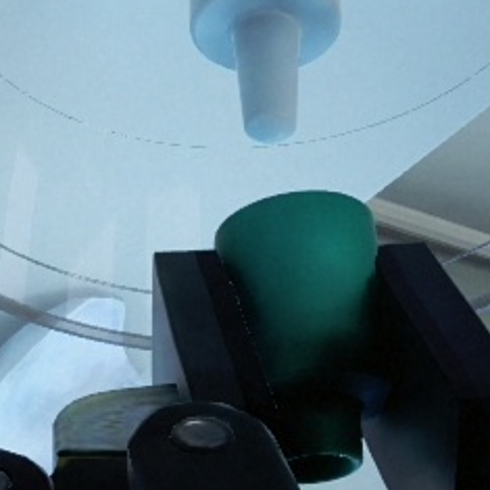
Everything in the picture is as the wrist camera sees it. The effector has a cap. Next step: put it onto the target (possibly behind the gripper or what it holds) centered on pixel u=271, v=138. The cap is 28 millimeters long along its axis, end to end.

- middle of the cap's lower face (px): [291, 225]
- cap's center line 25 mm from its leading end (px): [311, 445]
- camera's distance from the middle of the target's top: 17.9 cm
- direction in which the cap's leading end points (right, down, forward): [-0.01, -0.88, 0.48]
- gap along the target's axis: 11.7 mm
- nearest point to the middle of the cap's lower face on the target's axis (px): [276, 226]
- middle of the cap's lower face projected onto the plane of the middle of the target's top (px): [285, 137]
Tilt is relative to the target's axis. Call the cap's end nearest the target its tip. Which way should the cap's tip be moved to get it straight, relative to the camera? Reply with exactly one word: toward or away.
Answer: away
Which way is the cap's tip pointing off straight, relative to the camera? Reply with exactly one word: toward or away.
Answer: toward
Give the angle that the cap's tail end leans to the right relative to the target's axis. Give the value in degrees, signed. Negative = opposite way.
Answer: 1.0
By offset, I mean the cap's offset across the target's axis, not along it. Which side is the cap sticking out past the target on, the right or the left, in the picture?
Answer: right
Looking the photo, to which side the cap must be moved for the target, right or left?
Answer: Left
